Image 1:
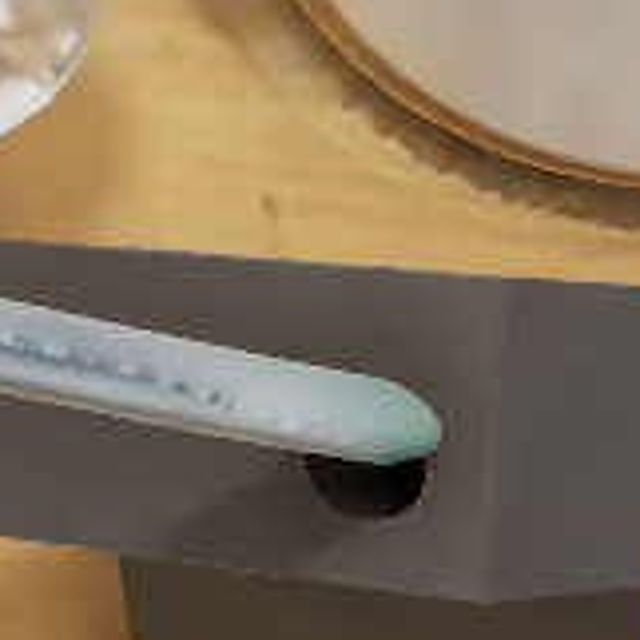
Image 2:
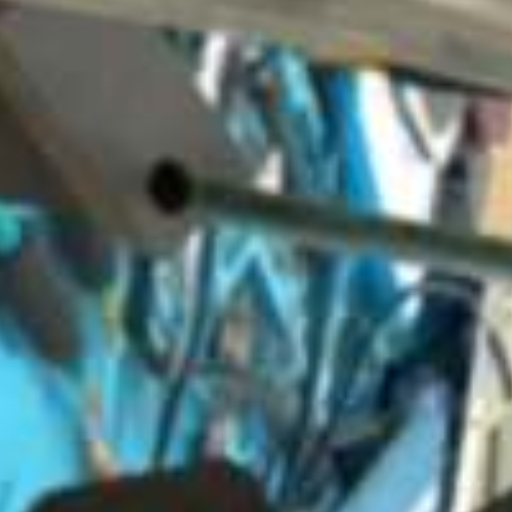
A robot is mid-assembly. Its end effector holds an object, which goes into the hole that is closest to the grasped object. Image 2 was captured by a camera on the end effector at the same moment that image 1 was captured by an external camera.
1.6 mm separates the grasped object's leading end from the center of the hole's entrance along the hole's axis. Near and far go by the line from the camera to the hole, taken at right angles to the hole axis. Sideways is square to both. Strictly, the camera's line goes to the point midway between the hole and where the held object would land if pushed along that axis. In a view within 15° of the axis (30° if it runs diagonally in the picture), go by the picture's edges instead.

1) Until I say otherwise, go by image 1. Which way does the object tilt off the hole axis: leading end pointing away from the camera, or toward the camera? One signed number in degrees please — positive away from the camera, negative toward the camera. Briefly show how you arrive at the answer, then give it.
If it were straight, the object would be seen about 33° from end-on
It's seen about 38° from end-on
Its rear end leans 38 - 33 = 5° away from the camera, so its leading end points toward the camera
Answer: -5
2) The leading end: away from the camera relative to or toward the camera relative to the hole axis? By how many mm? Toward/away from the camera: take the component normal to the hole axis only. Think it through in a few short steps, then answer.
Image 1: leading end at [410, 428], hole at [364, 464]
Image 2: leading end at [202, 198], hole at [169, 187]
Let g be the gap along the axis, d the offset away from image 1's camera, and s the offset downward in image 1
s ≈ -1.9 mm
In image 1 it looks -2.5 mm out along the axis: 0.56 g + 0.83 d + 0.01 s = -2.5
In image 2 it looks 4.6 mm out along the axis: 0.52 g - 0.83 d - 0.19 s = 4.6
Solving: g = 1.6 mm, d = -4.1 mm
Answer: 4.1 mm toward
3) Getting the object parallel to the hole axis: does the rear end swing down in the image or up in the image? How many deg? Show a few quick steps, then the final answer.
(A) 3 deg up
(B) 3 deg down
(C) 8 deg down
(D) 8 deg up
Leading end at [410, 428]
20 mm back along its center line: [161, 377]
If it were straight, that would be at [185, 431]
The difference has a component of 55.3 px up in the image
At about 20.6 px/mm, that's 55.3 / 20.6 = 2.7 mm
Its rear end leans asin(2.7 / 20) = 8° that way, so its leading end points down in the image
Answer: C
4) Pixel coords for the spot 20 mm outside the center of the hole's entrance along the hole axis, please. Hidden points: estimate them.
[138, 471]
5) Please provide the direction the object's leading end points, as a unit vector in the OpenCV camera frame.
[0.55, 0.19, 0.81]
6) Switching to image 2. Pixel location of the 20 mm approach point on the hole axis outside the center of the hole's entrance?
[240, 231]
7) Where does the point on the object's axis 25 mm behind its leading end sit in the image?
[303, 222]
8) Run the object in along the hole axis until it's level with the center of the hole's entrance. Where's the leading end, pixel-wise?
[197, 195]
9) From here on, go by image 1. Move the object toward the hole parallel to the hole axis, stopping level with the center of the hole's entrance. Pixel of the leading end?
[426, 428]
